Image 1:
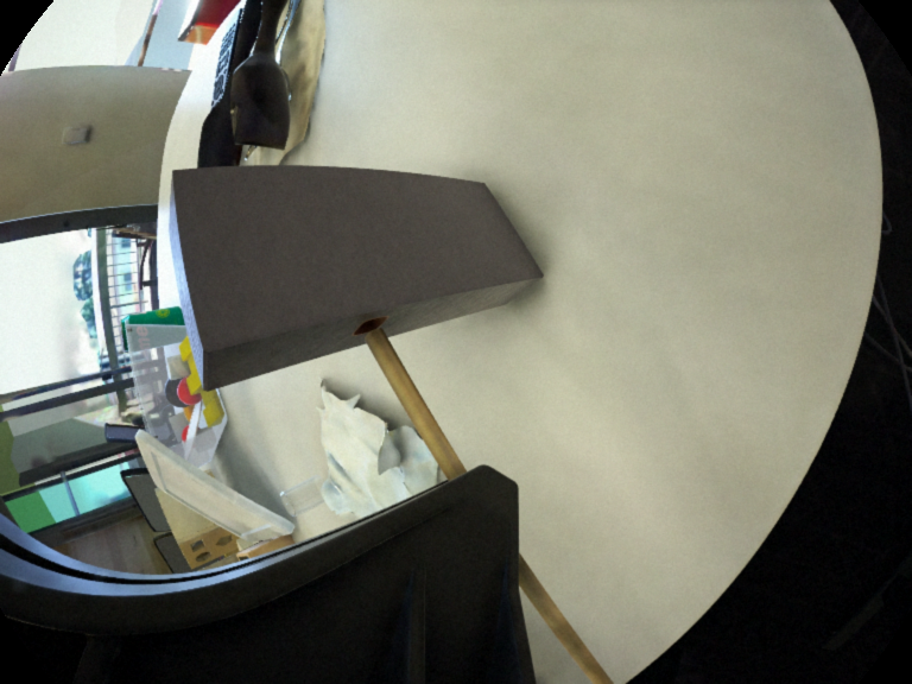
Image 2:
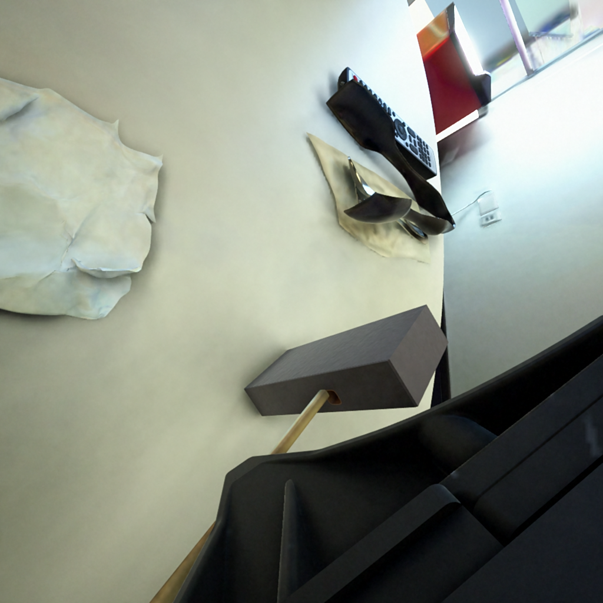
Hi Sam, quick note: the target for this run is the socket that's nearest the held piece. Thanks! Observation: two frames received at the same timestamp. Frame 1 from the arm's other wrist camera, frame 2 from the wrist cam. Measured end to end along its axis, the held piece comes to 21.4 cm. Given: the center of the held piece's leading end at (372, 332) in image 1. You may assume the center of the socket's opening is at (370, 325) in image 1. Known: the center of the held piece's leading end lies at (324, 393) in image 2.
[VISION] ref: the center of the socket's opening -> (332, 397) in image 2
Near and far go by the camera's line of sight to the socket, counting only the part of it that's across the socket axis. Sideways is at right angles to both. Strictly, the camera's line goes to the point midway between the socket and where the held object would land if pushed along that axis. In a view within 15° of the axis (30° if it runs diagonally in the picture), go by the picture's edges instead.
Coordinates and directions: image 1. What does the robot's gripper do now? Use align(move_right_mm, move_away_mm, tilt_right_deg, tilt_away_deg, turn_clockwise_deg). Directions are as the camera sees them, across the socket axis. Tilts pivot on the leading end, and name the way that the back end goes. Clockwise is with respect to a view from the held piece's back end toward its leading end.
align(0.2, -3.8, -4, 1, 0)

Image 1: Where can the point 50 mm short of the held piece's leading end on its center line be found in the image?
(481, 513)

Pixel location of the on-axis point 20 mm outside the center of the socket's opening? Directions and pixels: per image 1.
(408, 404)

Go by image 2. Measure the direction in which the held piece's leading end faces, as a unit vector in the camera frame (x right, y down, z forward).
[0.59, -0.49, 0.64]

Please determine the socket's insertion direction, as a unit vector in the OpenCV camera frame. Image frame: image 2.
[0.59, -0.44, 0.68]

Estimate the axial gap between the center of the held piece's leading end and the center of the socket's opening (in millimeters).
0.7 mm

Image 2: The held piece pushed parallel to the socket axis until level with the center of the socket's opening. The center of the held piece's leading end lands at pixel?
(325, 391)

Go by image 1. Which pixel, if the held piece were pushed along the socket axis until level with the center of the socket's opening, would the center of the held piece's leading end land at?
(371, 330)
